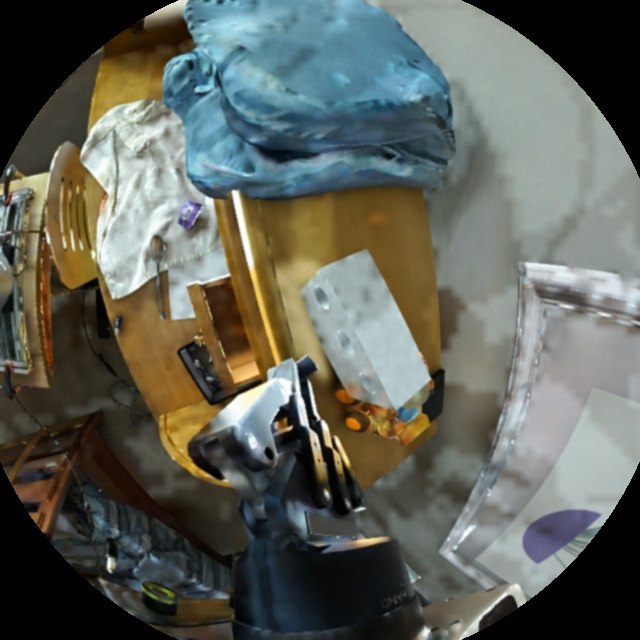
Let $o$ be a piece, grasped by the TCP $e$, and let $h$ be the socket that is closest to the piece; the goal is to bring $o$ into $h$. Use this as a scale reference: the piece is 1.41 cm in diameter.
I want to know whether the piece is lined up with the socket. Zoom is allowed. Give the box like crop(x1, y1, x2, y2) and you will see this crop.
crop(280, 300, 380, 400)
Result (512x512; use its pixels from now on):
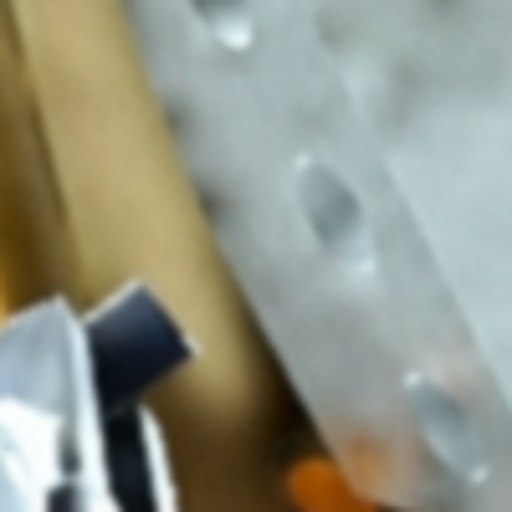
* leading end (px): (170, 315)
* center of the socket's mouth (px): (333, 214)
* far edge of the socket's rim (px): (312, 227)
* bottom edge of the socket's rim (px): (367, 269)
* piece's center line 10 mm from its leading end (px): (116, 355)
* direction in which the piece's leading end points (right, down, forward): [0.80, -0.59, 0.14]
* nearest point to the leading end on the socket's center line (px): (176, 309)
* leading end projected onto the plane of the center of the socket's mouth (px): (324, 222)
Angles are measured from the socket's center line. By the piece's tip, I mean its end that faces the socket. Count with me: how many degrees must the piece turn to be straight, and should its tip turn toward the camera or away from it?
13.7 degrees, away from the camera.
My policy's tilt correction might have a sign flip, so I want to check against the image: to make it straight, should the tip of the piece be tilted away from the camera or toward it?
The tip should be tilted away from the camera.
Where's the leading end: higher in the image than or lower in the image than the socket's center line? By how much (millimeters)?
lower, 0.3 mm
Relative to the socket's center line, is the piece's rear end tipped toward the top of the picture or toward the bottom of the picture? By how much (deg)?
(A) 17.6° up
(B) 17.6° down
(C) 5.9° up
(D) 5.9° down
D
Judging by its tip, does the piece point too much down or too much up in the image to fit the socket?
up
